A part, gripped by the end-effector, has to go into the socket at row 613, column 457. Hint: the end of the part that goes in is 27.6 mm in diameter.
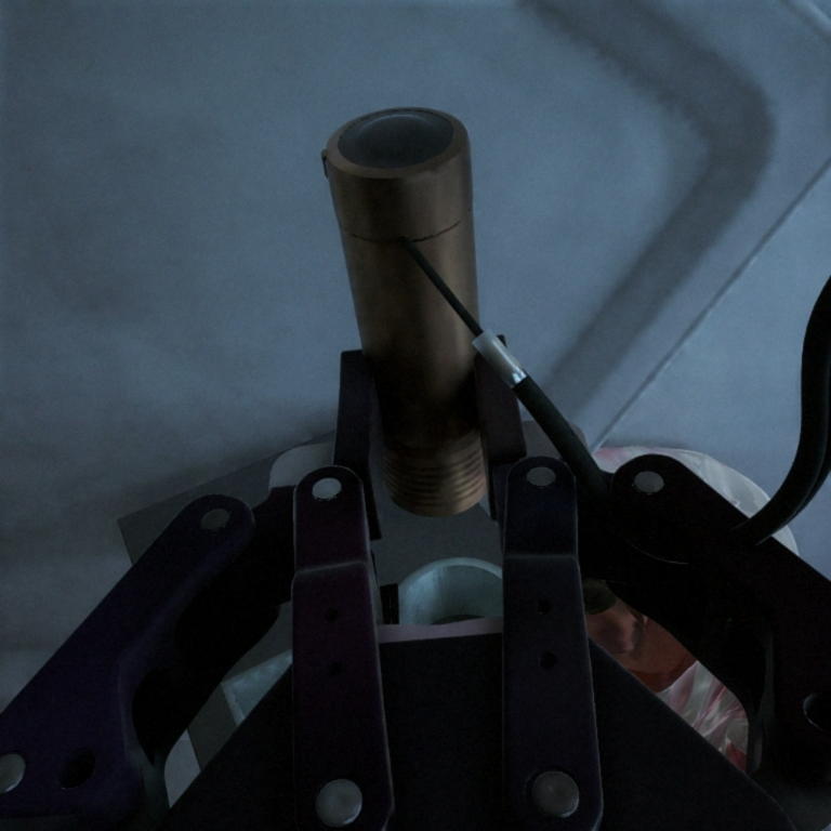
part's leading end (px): (437, 474)
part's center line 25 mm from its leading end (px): (429, 405)
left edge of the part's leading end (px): (383, 481)
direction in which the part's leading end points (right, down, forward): [0.10, 0.69, 0.72]
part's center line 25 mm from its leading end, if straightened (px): (428, 398)
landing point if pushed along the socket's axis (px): (448, 557)
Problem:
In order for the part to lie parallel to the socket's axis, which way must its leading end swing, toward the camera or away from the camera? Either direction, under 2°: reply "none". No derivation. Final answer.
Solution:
toward
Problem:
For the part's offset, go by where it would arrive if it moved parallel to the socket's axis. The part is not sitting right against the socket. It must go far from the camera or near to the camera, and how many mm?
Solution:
Near to the camera, by 18.6 mm.
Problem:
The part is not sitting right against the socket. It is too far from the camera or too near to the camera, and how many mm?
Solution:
Too far from the camera, by 18.6 mm.
